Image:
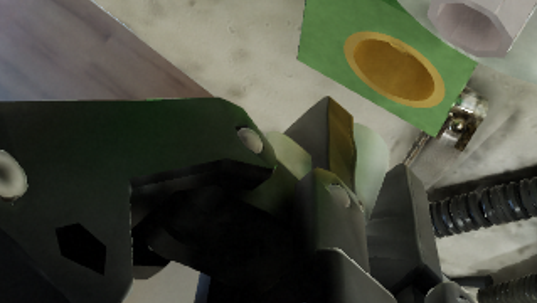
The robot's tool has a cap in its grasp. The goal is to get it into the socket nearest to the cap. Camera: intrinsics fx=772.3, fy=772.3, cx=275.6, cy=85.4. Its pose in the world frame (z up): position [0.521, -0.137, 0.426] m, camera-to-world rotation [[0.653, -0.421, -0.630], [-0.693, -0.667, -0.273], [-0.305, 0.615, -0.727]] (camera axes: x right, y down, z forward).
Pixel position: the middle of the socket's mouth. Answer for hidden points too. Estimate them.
[393, 70]
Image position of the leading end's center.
[350, 152]
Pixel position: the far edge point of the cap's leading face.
[337, 179]
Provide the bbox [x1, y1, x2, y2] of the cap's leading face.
[311, 120, 390, 182]
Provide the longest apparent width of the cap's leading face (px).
80 px
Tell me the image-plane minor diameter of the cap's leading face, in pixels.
61 px
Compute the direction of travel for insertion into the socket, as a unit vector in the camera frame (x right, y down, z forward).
[0.53, -0.74, 0.42]
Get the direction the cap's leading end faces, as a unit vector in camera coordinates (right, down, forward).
[0.25, -0.53, 0.81]
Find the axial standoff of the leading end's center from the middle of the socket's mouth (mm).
23.4 mm
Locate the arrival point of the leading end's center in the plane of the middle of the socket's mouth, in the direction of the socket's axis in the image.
[399, 74]
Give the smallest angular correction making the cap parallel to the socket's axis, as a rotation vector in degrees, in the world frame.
[3, -30, 1]
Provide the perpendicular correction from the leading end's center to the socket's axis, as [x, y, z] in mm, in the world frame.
[-0.9, 1.4, -0.4]
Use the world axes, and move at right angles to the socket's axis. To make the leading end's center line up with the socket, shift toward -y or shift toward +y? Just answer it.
+y
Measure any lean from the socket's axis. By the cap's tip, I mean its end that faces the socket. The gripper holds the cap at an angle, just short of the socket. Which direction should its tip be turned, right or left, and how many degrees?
Right, 10 degrees
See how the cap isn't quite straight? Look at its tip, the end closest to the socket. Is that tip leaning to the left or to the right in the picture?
Left
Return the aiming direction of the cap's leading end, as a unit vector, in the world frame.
[-0.13, -0.04, -0.99]
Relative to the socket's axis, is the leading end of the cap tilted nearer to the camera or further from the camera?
Further
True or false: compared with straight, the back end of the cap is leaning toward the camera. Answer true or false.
true
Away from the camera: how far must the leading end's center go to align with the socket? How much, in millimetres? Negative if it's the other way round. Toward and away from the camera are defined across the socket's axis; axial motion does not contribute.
0.3
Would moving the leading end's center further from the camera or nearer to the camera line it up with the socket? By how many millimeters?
Further, 0.3 mm
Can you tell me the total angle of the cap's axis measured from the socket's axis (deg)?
31°
